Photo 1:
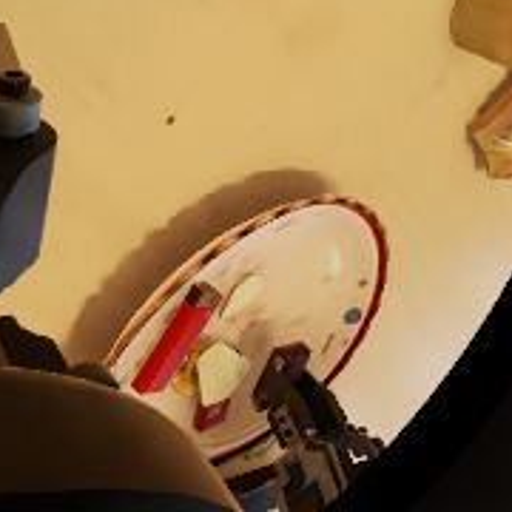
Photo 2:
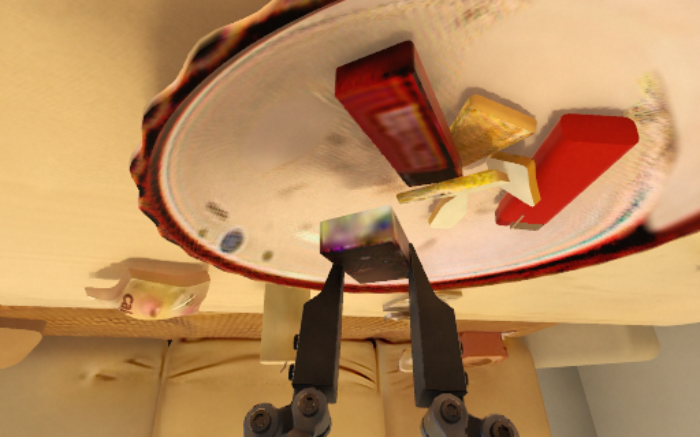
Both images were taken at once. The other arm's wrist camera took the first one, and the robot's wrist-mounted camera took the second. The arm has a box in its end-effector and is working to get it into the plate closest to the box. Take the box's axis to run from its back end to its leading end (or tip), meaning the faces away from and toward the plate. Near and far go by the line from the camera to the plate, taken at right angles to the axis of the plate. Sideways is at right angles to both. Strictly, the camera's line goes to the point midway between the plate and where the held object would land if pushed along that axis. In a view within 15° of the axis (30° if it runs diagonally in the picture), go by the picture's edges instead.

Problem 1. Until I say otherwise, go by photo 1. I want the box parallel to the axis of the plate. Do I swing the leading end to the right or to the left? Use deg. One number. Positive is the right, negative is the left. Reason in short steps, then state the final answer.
Leading end at (276, 370)
10 mm back along its center line: (284, 379)
If it were straight, that would be at (284, 379)
The difference has a component of 0.1 px to the left
At about 1.62 px/mm, that's 0.1 / 1.62 = 0.1 mm
Its back end leans asin(0.1 / 10) = 1° that way, so its leading end points to the right
Final answer: -1
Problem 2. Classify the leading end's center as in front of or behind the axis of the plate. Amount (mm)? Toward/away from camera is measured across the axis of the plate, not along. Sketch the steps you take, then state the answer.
Photo 1: leading end at (276, 370), plate at (250, 356)
Photo 2: leading end at (370, 236), plate at (438, 230)
Let g be the gap along the axis, d the offset away from photo 1's camera, and s the offset to the right in photo 1
s ≈ 6.4 mm
In photo 1 it looks 20.8 mm out along the axis: 0.84 g + 0.54 d = 20.8
In photo 2 it looks -1.5 mm out along the axis: 0.93 g - 0.25 d + 0.28 s = -1.5
Solving: g = 4.8 mm, d = 31.0 mm
Final answer: Behind, 31.0 mm
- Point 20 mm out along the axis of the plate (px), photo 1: (266, 374)
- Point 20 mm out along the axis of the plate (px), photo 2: (446, 275)
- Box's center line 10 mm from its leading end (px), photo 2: (371, 259)
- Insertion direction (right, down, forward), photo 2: [-0.04, -0.90, 0.43]
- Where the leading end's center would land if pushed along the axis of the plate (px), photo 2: (369, 225)
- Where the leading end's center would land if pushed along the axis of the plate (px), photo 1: (273, 366)
